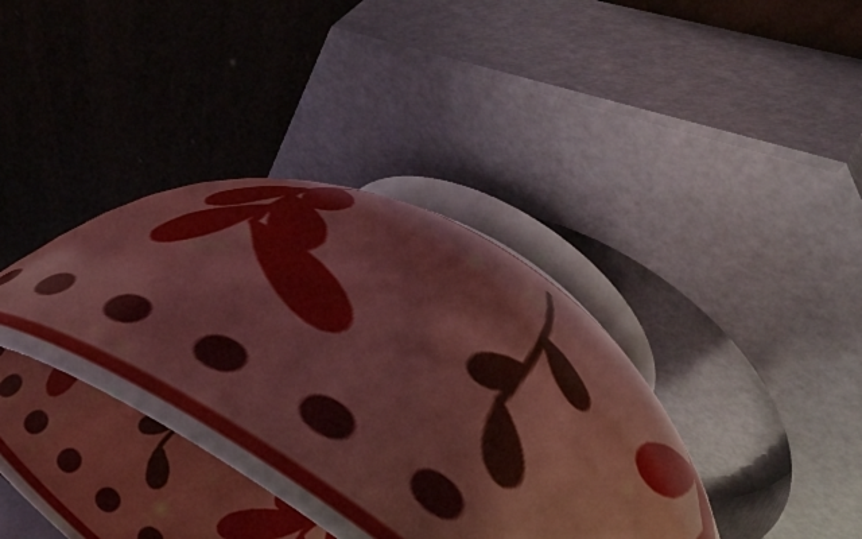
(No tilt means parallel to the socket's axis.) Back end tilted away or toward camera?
away
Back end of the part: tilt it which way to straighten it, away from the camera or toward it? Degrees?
Toward the camera, 7°
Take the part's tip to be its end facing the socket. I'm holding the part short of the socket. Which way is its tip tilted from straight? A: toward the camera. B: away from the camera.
A
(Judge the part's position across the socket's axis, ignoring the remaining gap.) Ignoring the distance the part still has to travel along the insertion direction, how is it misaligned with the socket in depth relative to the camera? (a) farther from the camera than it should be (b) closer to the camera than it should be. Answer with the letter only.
b
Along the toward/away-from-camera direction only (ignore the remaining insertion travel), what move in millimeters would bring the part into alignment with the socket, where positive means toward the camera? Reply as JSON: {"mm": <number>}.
{"mm": -16}
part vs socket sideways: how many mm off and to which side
17 mm, left
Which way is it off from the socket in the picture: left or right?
Left
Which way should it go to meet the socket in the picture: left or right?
Right
